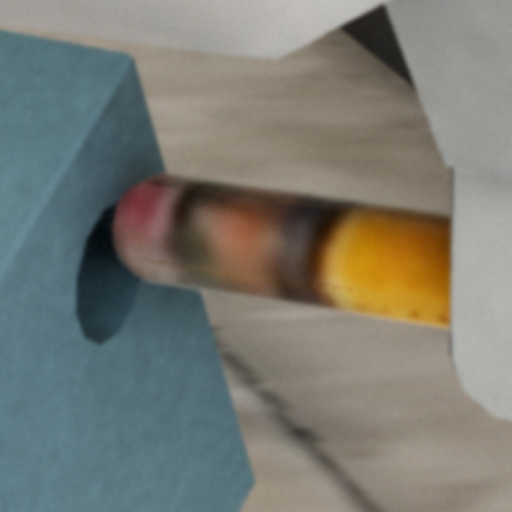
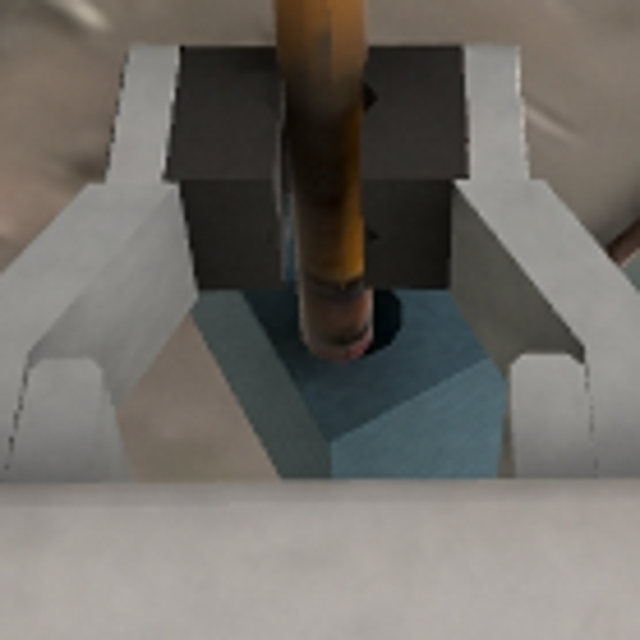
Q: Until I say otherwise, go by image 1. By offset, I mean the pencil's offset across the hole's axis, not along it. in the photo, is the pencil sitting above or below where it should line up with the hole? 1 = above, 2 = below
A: 1

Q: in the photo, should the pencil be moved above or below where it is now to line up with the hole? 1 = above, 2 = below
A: 2

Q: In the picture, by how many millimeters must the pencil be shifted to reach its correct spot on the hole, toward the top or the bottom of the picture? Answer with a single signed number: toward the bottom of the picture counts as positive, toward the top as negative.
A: +3.9 mm

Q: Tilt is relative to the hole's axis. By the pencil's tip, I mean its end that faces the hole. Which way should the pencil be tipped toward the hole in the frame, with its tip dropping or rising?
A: rising

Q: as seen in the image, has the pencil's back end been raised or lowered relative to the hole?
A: it's been raised.

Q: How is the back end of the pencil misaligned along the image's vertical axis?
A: Tilted up

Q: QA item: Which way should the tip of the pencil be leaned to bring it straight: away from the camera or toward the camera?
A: The tip should be leaned 1.8° toward the camera.

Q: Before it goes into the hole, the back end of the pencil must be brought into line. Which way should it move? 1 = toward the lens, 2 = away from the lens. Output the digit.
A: 2
